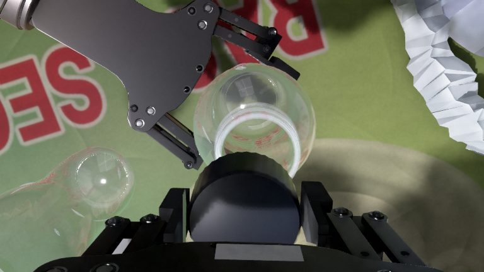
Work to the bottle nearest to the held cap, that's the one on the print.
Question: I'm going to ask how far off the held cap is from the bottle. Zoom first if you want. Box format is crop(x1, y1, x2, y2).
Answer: crop(150, 32, 390, 272)
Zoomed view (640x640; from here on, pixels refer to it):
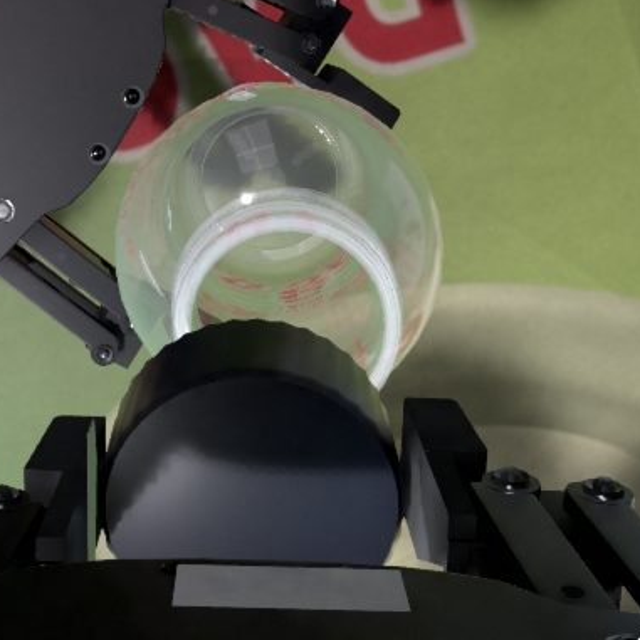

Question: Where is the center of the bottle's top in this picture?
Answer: [288, 328]

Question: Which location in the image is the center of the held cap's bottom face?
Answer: [251, 448]

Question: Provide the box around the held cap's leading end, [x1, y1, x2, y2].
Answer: [113, 319, 390, 567]

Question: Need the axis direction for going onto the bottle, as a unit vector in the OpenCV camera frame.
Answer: [0.00, -0.19, 0.98]

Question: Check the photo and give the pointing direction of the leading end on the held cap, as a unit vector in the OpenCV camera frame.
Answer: [0.01, -0.32, 0.95]

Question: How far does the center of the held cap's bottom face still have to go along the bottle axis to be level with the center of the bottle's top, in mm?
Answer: Can't tell exactly when looking along the axis: roughly 0 to 13 mm. A side view would help.

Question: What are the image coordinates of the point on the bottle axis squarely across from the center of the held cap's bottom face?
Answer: [289, 335]

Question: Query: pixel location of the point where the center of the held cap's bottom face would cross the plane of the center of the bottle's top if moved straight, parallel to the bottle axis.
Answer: [251, 438]

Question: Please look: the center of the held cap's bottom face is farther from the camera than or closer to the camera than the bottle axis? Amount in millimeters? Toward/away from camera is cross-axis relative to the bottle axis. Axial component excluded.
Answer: 16.3 mm farther

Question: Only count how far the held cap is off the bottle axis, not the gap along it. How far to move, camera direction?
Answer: 16.3 mm toward the camera.

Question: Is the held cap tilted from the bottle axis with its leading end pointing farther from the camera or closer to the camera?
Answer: Closer

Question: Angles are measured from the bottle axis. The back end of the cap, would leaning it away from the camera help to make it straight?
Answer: No

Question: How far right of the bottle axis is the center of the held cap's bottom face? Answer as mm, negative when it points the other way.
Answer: -6.8

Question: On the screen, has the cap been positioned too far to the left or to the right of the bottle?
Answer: It has been positioned too far to the left.
